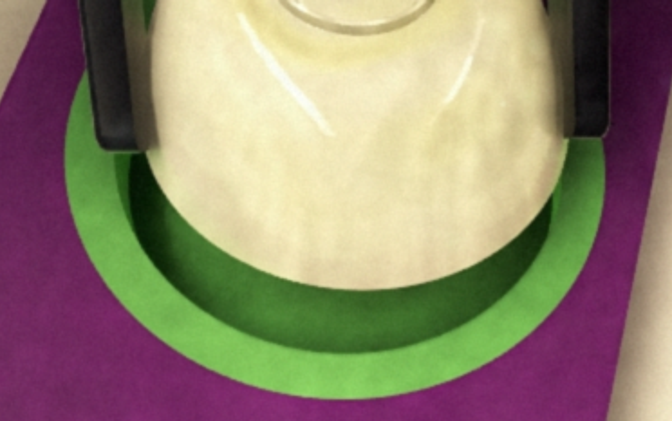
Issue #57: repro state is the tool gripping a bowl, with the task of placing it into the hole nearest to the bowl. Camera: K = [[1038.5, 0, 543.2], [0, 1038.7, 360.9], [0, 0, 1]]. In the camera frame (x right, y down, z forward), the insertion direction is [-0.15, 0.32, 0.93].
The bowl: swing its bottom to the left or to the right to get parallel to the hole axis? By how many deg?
0.6° left

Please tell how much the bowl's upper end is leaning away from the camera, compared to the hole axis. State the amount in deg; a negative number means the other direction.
5.9

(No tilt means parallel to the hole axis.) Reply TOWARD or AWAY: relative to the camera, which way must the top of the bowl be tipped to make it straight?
TOWARD

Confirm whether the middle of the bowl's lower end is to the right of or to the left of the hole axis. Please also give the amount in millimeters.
3.1 mm right

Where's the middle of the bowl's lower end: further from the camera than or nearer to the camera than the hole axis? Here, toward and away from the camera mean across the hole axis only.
further

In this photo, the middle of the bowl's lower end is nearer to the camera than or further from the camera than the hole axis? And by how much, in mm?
5.5 mm further
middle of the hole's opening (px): (346, 148)
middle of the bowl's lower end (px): (360, 109)
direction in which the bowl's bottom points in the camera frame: [-0.13, 0.42, 0.90]
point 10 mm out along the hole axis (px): (344, 121)
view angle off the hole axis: 30.1°
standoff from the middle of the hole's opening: 5.6 mm
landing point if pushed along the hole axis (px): (361, 124)
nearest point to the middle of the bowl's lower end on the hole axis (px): (345, 133)
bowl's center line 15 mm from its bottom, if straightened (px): (360, 64)
